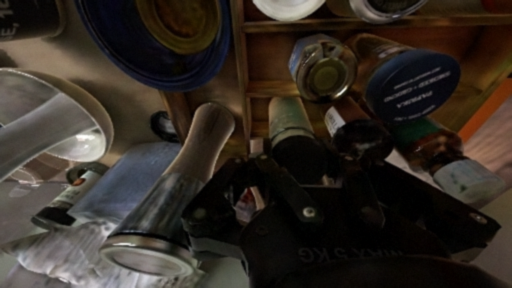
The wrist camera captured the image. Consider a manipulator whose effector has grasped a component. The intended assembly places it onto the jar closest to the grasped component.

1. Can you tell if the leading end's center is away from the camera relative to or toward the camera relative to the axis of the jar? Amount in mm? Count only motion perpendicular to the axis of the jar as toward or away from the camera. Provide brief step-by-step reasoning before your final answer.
Leading end at [296, 159], jar at [294, 153]
Gap along the axis ≈ 8.1 mm
Pushed straight on, it lands at [294, 153]
Its miss has a component of 0.3 px away from the camera
Scale that way ≈ 0.78 px/mm
Offset = 0.3 / 0.78 = 0.4 mm
Answer: away, 0.4 mm
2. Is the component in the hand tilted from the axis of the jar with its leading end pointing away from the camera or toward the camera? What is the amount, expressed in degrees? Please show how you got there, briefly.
If it were straight, the component would be seen about 45° from end-on
It's seen about 35° from end-on
Its back end leans 45 - 35 = 10° toward the camera, so its leading end points away from the camera
Answer: away, 10°
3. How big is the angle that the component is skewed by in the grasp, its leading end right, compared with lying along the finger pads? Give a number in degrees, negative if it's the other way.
0
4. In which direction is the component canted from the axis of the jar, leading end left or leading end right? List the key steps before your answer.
Leading end at [296, 159]
10 mm back along its center line: [298, 166]
If it were straight, that would be at [297, 167]
The difference has a component of 1.0 px right
At about 1.18 px/mm, that's 1.0 / 1.18 = 0.8 mm
Its back end leans asin(0.8 / 10) = 5° that way, so its leading end points left
Answer: left
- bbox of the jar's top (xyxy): [271, 135, 317, 169]
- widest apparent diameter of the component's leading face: 56 px
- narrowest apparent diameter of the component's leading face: 45 px
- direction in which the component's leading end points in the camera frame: [0.01, -0.46, 0.89]
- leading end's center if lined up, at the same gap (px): [295, 159]
